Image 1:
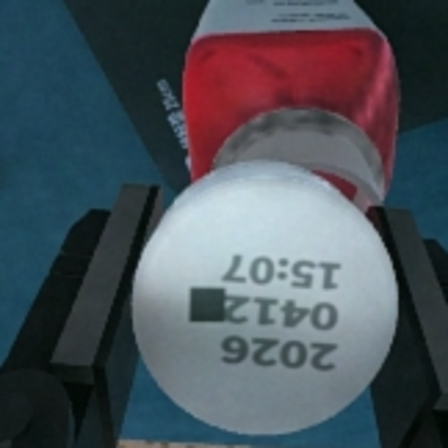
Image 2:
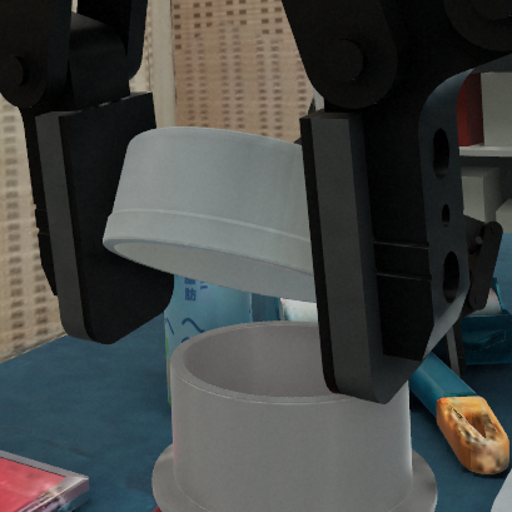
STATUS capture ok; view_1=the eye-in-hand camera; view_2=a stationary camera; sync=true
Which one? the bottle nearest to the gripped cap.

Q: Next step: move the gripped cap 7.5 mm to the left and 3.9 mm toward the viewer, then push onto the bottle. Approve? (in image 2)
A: Not yet. That move goes the wrong way. Tilt the gripped cap's rear end 13 degrees to the left and 21 degrees toward the viewer, pivoting on its leading end. Move the gripped cap 7.5 mm to the right and 3.9 mm toward the viewer. Then push it straight on.
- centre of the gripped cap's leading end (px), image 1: [261, 271]
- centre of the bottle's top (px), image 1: [303, 234]
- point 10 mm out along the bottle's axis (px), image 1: [307, 269]
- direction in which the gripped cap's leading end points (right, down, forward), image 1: [-0.04, -0.04, 1.00]
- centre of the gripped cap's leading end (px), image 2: [231, 274]
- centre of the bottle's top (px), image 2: [286, 355]
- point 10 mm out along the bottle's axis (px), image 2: [283, 286]
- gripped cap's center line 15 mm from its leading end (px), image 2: [249, 177]
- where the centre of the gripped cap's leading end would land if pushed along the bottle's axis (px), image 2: [235, 347]
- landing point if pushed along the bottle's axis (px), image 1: [261, 233]
